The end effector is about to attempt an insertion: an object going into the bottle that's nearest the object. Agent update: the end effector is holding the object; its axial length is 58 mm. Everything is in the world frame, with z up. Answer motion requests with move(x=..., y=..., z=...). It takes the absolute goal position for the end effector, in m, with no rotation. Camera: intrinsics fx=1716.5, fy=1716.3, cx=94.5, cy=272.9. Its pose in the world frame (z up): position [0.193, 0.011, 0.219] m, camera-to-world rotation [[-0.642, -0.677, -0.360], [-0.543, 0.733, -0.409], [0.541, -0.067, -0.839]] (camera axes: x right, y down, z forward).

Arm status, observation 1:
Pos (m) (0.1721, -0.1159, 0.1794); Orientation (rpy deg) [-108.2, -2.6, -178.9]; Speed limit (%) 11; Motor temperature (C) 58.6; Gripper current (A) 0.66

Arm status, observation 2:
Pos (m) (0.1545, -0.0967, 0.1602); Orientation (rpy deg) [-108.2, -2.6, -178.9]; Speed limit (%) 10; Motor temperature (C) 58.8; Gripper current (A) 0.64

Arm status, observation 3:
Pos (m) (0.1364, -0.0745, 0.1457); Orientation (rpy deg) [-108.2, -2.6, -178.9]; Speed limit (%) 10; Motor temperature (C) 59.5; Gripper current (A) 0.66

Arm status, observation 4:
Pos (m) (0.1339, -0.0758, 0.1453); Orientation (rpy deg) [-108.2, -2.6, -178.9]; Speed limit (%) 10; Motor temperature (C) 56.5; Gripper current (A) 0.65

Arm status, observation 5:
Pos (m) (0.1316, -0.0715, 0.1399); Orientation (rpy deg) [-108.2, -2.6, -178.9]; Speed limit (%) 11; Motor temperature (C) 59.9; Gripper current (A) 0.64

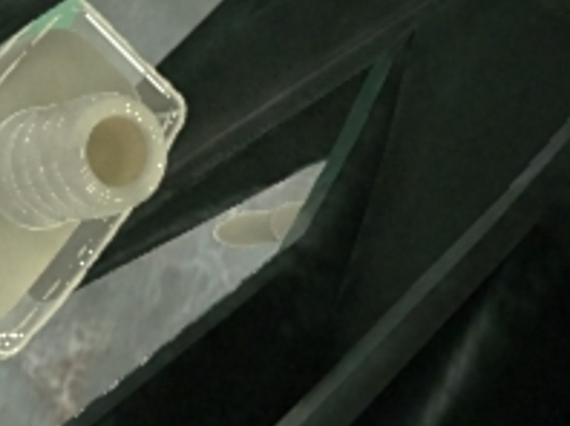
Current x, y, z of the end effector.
(0.1316, -0.0715, 0.1399)
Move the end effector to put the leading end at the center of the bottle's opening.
move(x=0.1443, y=-0.0699, z=0.1384)
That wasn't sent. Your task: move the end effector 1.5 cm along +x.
move(x=0.1466, y=-0.0715, z=0.1399)
